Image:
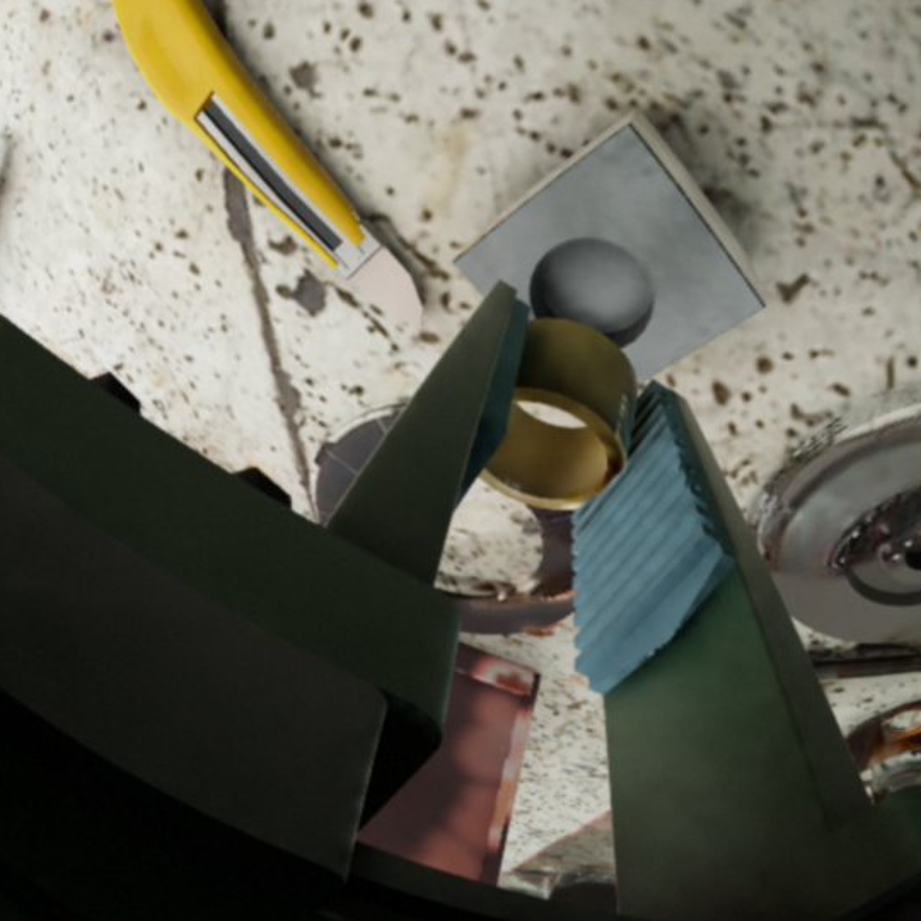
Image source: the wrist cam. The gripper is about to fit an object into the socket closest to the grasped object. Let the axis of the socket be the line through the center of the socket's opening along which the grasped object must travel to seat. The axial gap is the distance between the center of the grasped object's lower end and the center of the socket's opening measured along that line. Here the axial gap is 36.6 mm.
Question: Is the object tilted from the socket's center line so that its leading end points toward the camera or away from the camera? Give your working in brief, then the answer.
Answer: If it were straight, the object would be seen about 31° from end-on
It's seen about 41° from end-on
Its back end leans 41 - 31 = 10° away from the camera, so its leading end points toward the camera
Answer: toward

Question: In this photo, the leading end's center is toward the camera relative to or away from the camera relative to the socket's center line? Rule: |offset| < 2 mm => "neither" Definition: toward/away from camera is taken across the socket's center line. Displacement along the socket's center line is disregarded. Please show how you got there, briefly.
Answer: Leading end at [561, 382], socket at [591, 297]
Gap along the axis ≈ 36.6 mm
Pushed straight in, it lands at [588, 298]
Its miss has a component of 1.4 px away from the camera
Scale that way ≈ 4.21 px/mm
Offset = 1.4 / 4.21 = 0.3 mm
Answer: neither

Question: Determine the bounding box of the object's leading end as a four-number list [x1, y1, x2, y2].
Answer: [488, 318, 637, 437]

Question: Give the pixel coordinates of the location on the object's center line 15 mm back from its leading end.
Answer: [541, 444]

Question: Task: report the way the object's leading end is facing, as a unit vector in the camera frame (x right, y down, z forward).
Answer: [0.17, -0.68, 0.71]
